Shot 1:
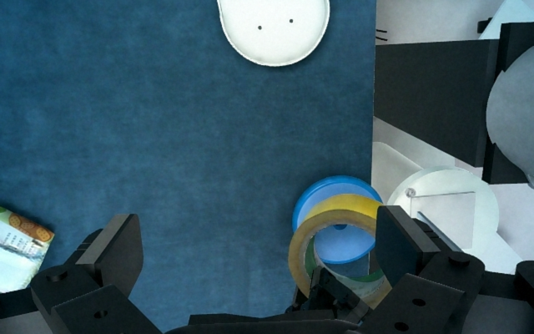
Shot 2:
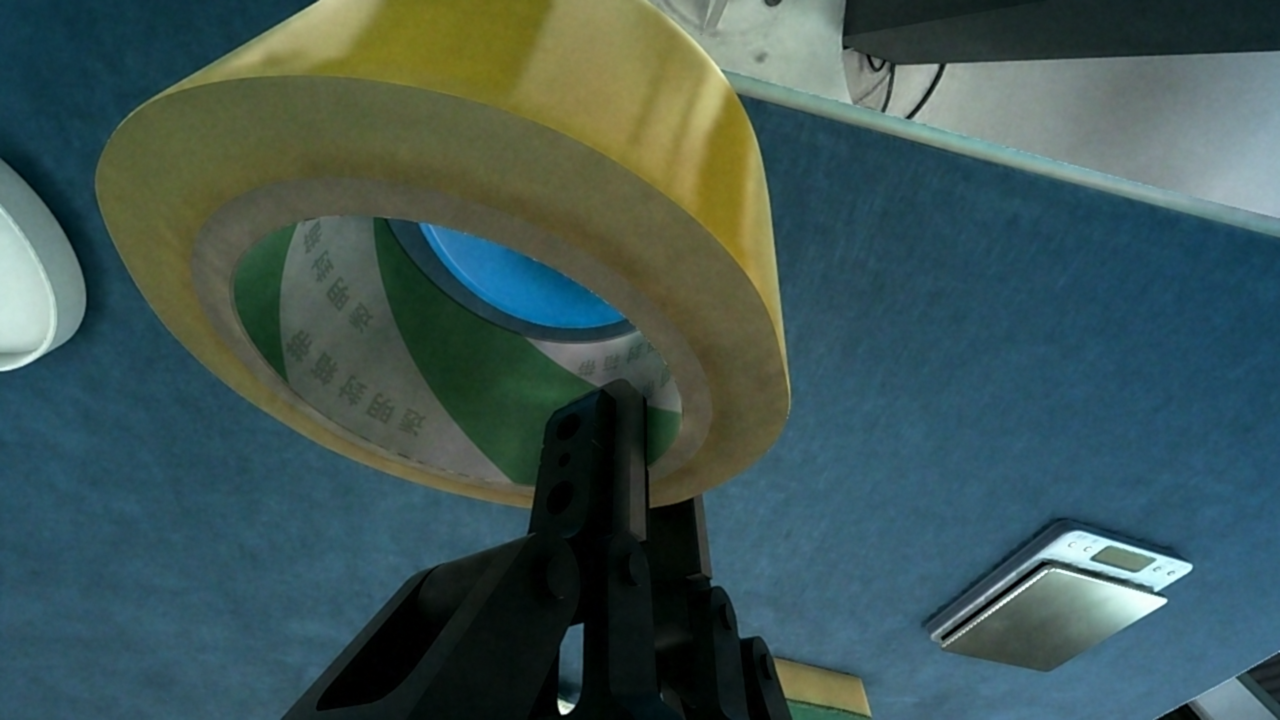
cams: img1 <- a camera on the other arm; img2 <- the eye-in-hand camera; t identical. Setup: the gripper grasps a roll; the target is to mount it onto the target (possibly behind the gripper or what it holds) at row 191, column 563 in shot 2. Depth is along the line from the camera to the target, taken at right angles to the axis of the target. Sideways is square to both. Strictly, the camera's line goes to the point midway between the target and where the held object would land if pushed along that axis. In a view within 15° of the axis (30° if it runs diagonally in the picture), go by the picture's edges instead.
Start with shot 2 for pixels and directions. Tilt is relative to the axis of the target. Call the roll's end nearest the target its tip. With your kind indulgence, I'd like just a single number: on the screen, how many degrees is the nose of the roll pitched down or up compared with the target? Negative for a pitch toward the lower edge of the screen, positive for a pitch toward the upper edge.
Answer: +20.1°

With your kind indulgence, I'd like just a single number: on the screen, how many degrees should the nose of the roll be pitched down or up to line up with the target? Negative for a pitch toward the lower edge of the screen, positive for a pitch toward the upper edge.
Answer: -20.1°

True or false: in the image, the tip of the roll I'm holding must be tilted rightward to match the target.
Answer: False
